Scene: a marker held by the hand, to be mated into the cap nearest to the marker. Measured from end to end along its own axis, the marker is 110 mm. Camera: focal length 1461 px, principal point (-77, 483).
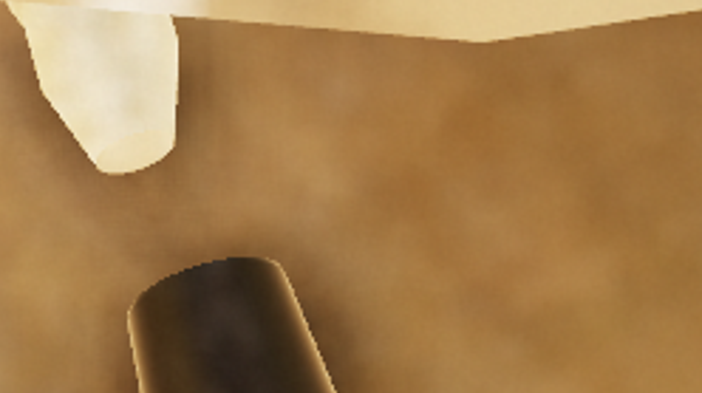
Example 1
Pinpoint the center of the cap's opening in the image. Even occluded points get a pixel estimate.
(204, 295)

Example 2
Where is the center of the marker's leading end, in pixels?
(134, 152)

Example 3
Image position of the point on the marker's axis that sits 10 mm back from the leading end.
(109, 66)

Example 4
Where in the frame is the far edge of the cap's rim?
(211, 320)

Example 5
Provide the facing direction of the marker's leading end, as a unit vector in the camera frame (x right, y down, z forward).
[0.22, 0.94, -0.27]

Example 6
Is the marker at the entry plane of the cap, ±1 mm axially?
no

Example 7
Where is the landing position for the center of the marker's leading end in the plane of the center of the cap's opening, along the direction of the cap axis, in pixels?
(180, 309)

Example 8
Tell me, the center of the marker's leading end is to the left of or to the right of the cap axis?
left

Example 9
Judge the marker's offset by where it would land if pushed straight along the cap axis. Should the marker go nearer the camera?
Yes

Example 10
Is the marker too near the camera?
No

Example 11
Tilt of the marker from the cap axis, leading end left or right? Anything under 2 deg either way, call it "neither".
neither

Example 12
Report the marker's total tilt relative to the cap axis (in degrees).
0 deg
